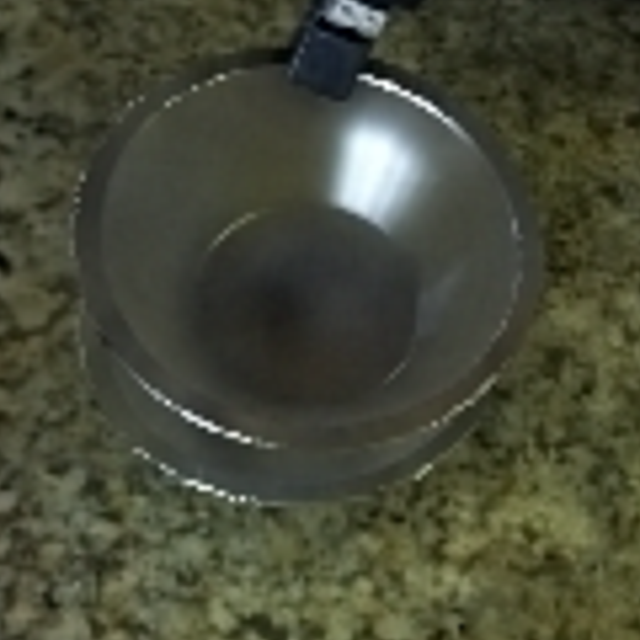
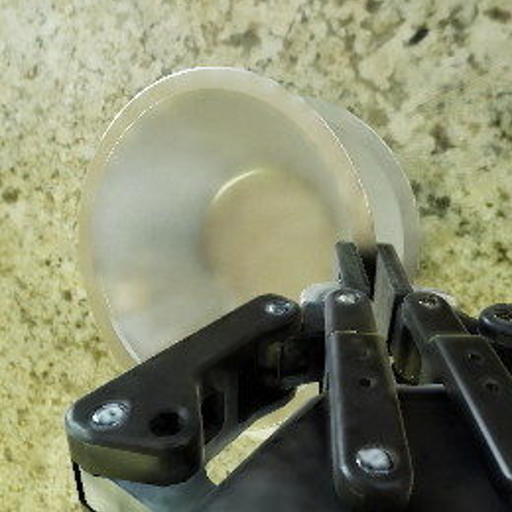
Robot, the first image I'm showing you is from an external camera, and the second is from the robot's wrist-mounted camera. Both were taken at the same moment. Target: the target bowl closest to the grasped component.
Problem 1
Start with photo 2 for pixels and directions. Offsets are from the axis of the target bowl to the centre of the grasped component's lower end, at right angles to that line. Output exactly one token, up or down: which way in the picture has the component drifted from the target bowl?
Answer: down

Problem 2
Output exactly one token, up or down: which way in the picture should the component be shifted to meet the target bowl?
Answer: up

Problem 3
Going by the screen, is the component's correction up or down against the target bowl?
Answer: The correction is up on the screen.

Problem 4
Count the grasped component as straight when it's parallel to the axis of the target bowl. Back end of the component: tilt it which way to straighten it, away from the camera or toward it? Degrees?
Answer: Toward the camera, 9.2°
